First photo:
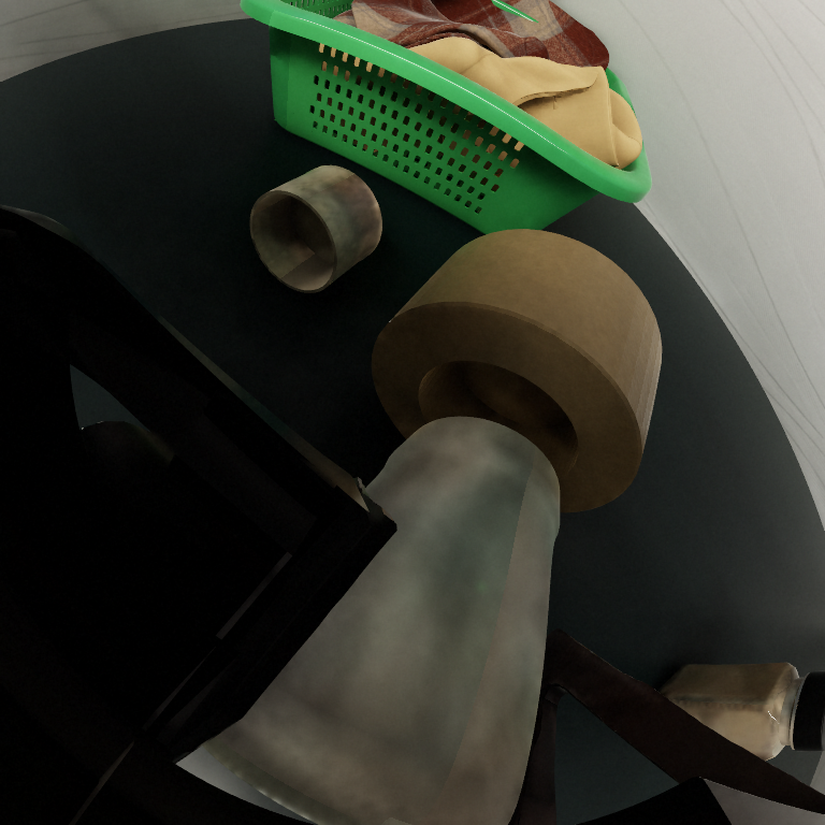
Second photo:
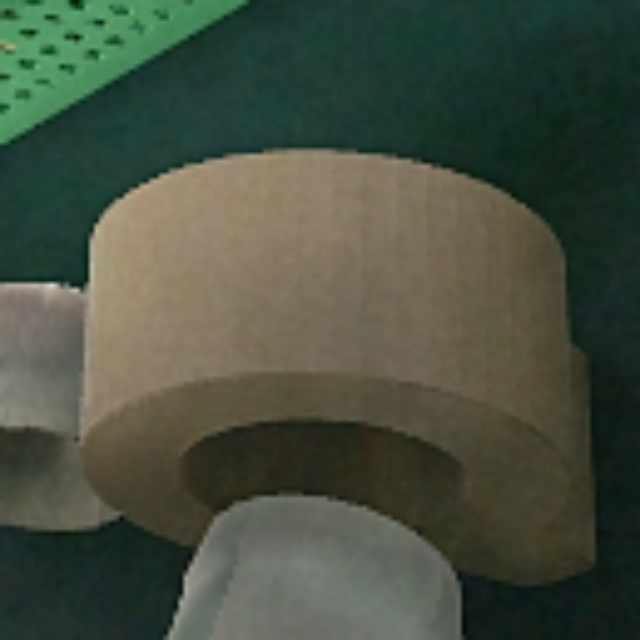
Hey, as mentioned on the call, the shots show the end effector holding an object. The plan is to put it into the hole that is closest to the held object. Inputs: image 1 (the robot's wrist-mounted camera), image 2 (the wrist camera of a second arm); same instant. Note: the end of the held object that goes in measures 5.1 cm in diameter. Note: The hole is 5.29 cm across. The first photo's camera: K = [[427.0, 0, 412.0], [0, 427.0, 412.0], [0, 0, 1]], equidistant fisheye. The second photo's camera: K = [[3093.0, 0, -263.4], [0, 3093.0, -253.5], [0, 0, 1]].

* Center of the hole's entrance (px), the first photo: (494, 429)
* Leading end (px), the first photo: (478, 483)
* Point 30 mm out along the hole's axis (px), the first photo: (448, 509)
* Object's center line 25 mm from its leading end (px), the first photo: (446, 553)
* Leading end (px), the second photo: (331, 573)
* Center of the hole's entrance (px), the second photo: (322, 479)
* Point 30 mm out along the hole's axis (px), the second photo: (321, 638)
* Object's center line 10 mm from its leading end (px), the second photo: (320, 620)
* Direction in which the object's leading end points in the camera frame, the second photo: [0.31, -0.66, 0.68]
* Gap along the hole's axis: 19 mm
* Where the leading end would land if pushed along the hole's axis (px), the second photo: (331, 472)
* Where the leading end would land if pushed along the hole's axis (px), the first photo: (505, 433)

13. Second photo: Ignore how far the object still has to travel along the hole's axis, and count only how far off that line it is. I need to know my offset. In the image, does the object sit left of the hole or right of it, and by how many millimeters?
Right of it, 2 mm

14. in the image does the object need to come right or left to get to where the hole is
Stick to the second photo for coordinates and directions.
left

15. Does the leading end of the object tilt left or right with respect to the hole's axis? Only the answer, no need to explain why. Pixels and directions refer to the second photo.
Right

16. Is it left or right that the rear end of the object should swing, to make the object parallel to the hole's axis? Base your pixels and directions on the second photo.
Right

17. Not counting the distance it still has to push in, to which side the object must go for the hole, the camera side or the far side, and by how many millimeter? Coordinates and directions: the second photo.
To the far side, 3 mm.

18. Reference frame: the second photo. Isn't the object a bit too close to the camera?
Yes

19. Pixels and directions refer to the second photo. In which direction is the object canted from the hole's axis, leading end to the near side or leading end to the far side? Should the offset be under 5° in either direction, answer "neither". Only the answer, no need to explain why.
Far side

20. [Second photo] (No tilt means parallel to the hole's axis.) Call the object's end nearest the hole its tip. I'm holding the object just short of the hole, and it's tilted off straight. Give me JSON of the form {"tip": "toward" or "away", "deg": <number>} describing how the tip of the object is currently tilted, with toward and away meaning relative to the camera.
{"tip": "away", "deg": 11}

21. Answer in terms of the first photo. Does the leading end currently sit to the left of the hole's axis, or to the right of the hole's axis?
Right

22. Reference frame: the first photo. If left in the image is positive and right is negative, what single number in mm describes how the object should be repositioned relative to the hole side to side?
+4 mm
